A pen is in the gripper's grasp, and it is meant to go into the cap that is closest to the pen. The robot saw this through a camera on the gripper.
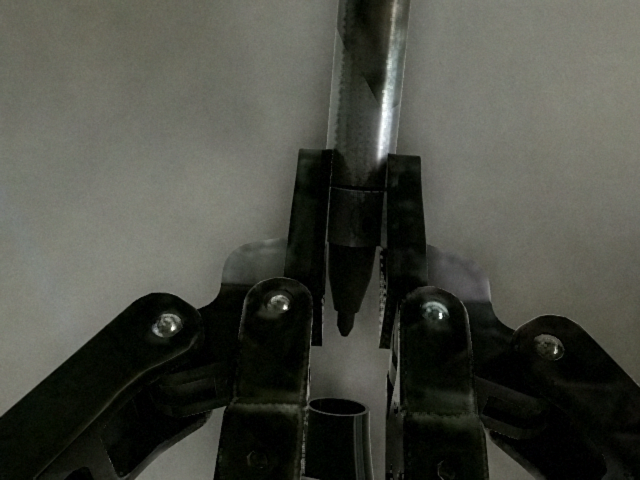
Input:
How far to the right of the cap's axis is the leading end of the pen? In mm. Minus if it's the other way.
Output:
0.3
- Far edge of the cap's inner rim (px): (337, 398)
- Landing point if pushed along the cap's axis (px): (338, 409)
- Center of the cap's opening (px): (337, 406)
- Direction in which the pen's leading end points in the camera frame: [-0.08, 0.97, 0.23]
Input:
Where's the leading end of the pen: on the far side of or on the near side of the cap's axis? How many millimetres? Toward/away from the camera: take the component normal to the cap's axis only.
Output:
2.9 mm to the near side
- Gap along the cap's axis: 17.5 mm
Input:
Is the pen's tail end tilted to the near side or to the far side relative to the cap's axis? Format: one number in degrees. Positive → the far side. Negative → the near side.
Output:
-11
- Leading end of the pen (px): (344, 336)
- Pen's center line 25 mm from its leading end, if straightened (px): (353, 230)
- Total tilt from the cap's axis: 11°
